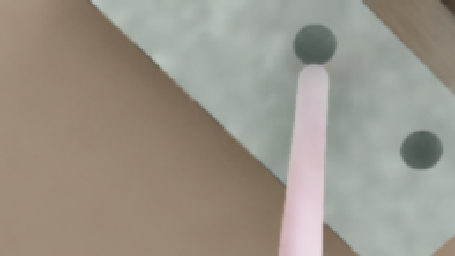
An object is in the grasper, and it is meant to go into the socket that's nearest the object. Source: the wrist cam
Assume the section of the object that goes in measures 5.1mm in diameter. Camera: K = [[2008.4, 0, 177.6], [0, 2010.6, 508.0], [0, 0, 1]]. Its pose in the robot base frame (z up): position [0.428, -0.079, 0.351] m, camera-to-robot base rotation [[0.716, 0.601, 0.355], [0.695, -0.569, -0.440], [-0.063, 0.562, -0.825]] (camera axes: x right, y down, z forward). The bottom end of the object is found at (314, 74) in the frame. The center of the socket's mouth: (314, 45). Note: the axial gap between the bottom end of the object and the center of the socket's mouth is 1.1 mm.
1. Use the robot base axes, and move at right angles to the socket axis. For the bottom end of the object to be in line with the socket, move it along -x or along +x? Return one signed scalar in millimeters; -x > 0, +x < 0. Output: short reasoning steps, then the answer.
Move right ≈ 0.0 mm, along [0.70, 0.71, 0.00]
Move farther from the camera ≈ -4.5 mm, along [0.71, -0.70, 0.00]
x: 0.0 × 0.7 + -4.5 × 0.71 = -3.2 mm
So: +3.2
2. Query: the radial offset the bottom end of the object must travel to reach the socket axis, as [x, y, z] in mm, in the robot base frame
[-3.2, 3.2, 0.0]
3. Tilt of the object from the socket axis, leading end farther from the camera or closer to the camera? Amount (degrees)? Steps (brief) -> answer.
If it were straight, the object would be seen about 22° from end-on
It's seen about 24° from end-on
Its back end leans 24 - 22 = 2° farther from the camera, so its leading end points closer to the camera
So: closer, 2°
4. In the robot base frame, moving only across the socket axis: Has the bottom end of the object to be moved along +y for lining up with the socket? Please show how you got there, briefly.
Move right ≈ 0.0 mm, along [0.70, 0.71, 0.00]
Move farther from the camera ≈ -4.5 mm, along [0.71, -0.70, 0.00]
y: 0.0 × 0.71 + -4.5 × -0.7 = 3.2 mm
So: yes
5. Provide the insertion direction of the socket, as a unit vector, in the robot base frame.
[0.00, 0.00, -1.00]
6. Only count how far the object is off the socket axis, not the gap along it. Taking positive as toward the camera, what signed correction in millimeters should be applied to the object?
+4.5 mm
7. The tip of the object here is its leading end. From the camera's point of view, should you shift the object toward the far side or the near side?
The near side
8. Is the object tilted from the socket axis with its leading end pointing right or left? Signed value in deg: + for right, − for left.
+1
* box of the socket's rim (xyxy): [293, 24, 336, 65]
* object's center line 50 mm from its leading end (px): (303, 218)
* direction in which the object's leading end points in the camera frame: [0.09, -0.58, 0.81]
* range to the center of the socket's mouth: 33.3 cm
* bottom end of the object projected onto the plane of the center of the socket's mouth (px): (314, 71)
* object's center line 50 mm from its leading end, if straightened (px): (311, 209)
